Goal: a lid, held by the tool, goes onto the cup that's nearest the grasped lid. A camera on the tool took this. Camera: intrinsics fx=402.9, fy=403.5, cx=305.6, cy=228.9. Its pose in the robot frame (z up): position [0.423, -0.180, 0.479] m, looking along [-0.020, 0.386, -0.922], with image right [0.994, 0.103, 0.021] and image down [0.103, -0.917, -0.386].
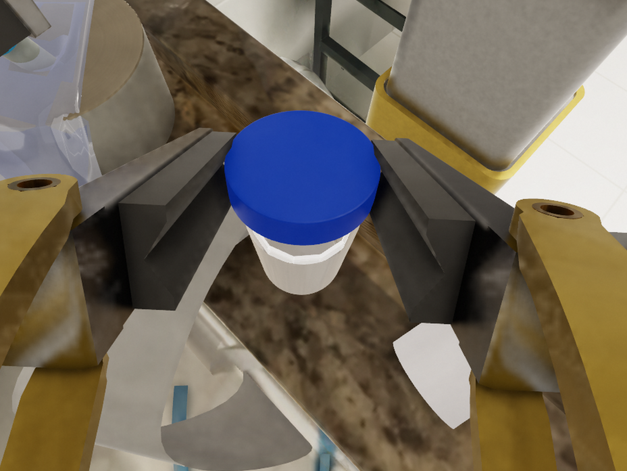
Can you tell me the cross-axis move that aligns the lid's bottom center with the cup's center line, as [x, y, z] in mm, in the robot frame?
[0.2, 3.4, 0.0]
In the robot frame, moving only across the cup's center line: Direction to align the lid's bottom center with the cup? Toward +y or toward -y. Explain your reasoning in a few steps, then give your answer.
Move to the right ≈ 0.5 mm, along [1.00, 0.08, 0.00]
Move further from the camera ≈ 3.4 mm, along [-0.08, 1.00, 0.00]
y: 0.5 × 0.08 + 3.4 × 1.0 = 3.4 mm
Answer: +y
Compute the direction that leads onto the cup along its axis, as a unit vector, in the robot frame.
[0.00, 0.00, -1.00]
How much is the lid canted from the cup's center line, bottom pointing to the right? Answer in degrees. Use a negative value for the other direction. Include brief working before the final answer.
Bottom at [302, 183]
10 mm back along its center line: [302, 160]
If it were straight, that would be at [302, 166]
The difference has a component of 0.3 px to the right
At about 3.46 px/mm, that's 0.3 / 3.46 = 0.1 mm
Its upper end leans asin(0.1 / 10) = 1° that way, so its bottom points to the left
Answer: -1
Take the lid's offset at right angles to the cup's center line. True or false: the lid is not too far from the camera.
True
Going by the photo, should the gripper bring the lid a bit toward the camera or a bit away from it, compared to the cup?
A bit away from the camera, 3.4 mm.
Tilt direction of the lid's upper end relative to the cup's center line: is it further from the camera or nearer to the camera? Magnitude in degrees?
Further, 12 deg
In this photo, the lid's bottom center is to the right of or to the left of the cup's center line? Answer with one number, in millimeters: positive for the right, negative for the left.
-0.5
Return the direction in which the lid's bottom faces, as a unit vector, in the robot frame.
[0.01, -0.22, -0.98]
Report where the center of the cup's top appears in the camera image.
[302, 210]
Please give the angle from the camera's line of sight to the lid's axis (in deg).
42 deg
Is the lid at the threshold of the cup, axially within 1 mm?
No
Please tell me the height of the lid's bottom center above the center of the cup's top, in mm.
26.1 mm
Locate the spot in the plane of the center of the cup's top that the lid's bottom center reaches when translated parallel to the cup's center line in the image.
[301, 218]
